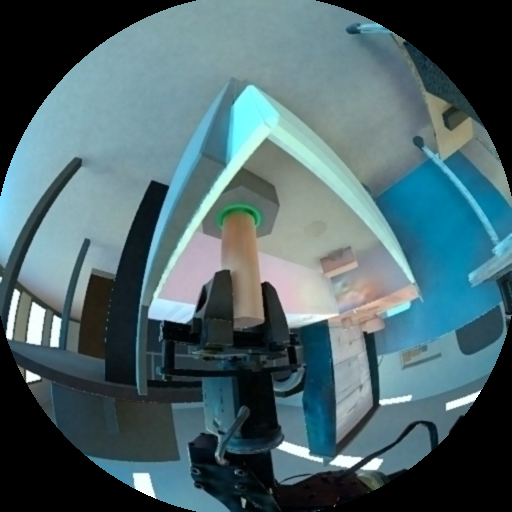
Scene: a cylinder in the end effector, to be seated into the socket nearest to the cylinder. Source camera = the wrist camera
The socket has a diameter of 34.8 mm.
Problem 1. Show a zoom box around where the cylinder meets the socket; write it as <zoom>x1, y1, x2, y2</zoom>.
<zoom>170, 180, 370, 380</zoom>
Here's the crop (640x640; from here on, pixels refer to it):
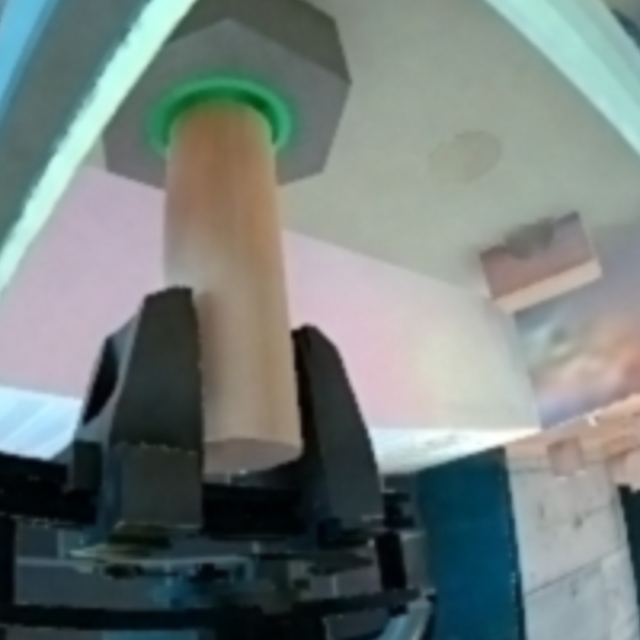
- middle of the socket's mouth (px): (220, 130)
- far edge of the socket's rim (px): (221, 167)
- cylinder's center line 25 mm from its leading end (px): (221, 207)
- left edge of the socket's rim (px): (159, 133)
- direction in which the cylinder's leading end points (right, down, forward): [-0.07, -0.82, 0.57]
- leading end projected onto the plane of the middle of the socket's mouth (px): (219, 129)
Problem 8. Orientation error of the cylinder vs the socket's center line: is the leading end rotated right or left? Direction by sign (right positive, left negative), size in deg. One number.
1
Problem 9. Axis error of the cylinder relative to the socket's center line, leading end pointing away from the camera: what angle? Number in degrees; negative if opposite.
4
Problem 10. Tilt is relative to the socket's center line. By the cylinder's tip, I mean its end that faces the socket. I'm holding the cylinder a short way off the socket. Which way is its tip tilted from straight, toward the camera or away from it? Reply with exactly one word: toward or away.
away
